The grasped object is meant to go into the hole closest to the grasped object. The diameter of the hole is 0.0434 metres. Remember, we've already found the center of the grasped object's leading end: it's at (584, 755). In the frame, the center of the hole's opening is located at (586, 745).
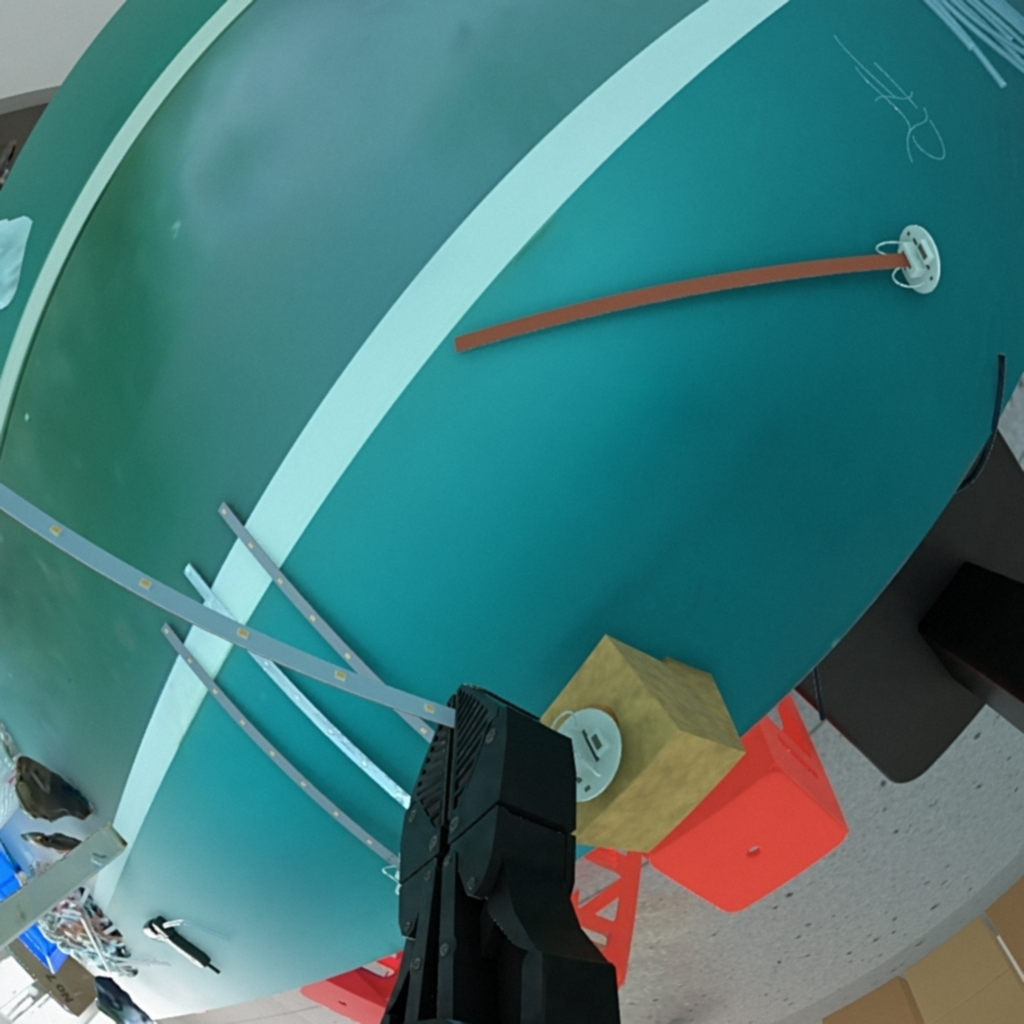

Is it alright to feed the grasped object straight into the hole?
No. Tilt the grasped object's tail end 2 deg up in the image and 5 deg away from the camera, pivoting on its leading end. Move the grasped object 4.2 mm up in the image and 15.0 mm away from the camera. Then push it straight in.

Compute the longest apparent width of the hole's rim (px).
90 px

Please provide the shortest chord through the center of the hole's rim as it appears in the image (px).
58 px

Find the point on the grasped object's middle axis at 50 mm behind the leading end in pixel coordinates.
(492, 730)

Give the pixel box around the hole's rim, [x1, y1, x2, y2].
[556, 703, 619, 789]

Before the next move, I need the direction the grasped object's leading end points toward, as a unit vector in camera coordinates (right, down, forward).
[0.77, 0.46, 0.43]

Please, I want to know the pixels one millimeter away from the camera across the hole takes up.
1.3

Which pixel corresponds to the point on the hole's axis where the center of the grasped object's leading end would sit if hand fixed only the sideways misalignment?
(568, 740)

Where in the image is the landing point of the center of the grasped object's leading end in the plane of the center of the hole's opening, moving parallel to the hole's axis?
(603, 760)

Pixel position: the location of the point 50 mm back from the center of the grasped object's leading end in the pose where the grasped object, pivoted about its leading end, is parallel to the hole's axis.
(488, 723)
